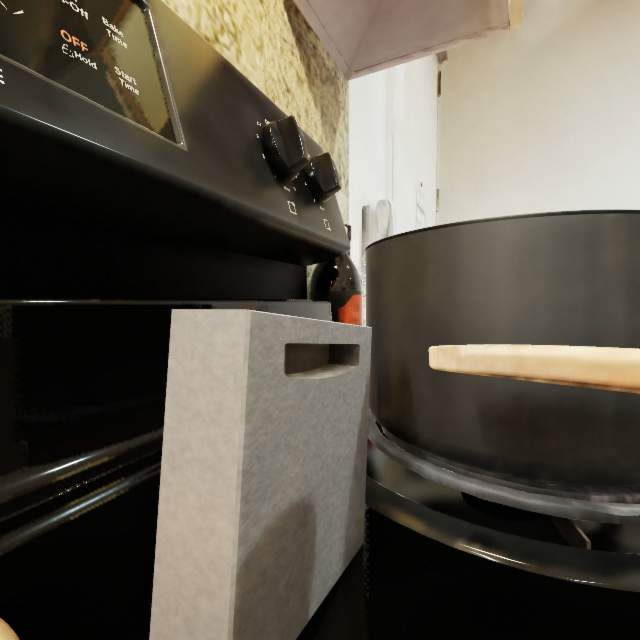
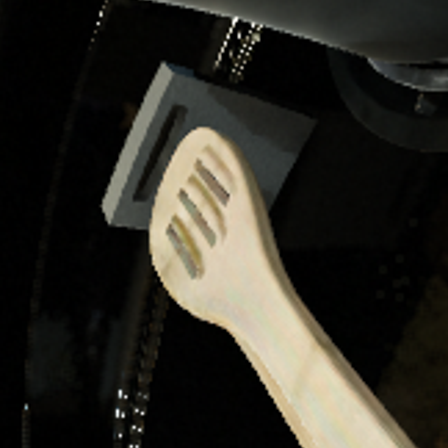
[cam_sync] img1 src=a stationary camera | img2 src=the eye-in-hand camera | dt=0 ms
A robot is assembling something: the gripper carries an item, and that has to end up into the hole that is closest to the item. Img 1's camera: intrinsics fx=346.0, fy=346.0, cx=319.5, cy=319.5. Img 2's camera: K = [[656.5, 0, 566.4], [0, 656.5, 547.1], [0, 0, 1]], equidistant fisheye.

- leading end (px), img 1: (430, 356)
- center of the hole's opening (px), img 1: (329, 360)
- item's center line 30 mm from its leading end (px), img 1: (576, 364)
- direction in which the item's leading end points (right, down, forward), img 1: [-0.88, 0.00, 0.47]
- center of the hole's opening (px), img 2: (160, 154)
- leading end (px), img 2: (171, 171)
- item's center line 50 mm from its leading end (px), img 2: (203, 223)
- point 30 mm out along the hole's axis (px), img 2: (176, 179)
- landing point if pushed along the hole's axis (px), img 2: (156, 149)
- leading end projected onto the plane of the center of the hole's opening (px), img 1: (332, 350)
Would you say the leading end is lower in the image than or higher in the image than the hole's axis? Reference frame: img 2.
higher
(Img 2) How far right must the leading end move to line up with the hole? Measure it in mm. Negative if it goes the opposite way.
+0.4
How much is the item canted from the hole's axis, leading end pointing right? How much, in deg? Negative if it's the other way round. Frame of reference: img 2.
+1
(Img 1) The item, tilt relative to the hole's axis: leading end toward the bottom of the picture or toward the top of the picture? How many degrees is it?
down, 1°
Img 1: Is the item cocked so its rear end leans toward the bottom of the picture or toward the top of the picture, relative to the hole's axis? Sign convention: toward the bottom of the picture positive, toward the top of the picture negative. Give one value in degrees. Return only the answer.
-1
